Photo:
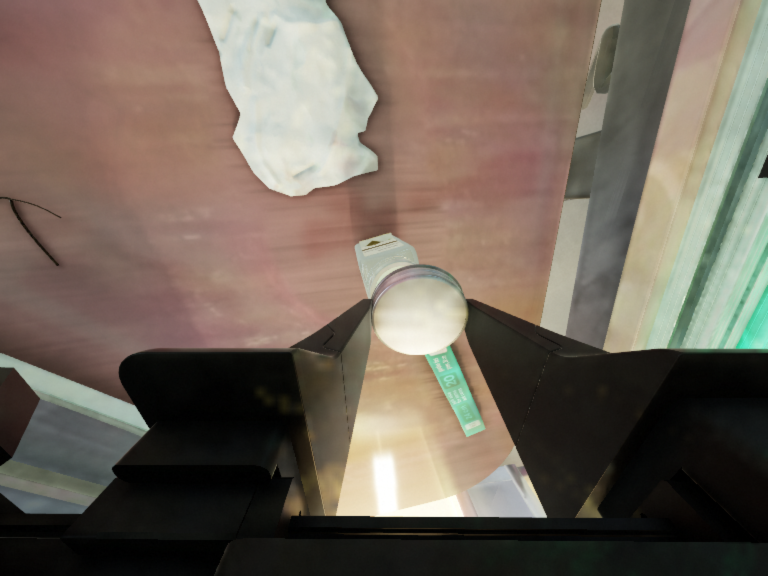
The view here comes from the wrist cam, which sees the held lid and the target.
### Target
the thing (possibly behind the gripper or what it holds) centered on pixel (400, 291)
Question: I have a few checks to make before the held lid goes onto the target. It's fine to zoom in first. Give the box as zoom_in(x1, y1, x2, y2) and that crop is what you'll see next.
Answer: zoom_in(330, 210, 500, 380)
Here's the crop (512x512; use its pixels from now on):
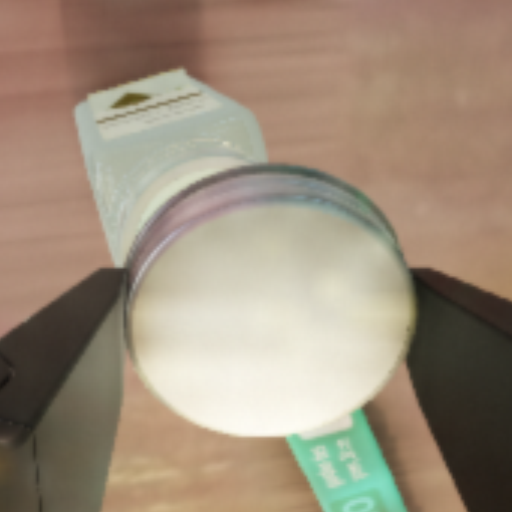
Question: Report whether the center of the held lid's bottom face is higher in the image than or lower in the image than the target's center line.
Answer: higher
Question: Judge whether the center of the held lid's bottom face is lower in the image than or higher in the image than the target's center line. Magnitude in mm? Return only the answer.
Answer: higher, 5 mm
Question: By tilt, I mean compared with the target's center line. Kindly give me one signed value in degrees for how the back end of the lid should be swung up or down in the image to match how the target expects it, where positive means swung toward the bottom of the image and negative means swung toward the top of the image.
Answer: -8°
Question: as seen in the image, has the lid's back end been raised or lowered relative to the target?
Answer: it's been lowered.
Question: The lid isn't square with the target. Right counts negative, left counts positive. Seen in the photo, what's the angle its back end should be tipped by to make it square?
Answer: -10°
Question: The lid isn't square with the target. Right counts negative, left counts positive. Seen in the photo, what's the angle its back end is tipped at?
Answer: 10°
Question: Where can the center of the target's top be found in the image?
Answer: (212, 245)
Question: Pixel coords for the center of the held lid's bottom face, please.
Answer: (261, 292)
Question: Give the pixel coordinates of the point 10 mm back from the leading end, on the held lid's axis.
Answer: (268, 328)
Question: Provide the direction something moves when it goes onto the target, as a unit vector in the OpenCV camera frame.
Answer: [-0.16, -0.33, 0.93]
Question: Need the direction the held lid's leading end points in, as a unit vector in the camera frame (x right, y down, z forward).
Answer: [0.02, -0.46, 0.89]
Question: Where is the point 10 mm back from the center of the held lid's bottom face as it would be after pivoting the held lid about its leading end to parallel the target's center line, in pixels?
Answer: (281, 320)
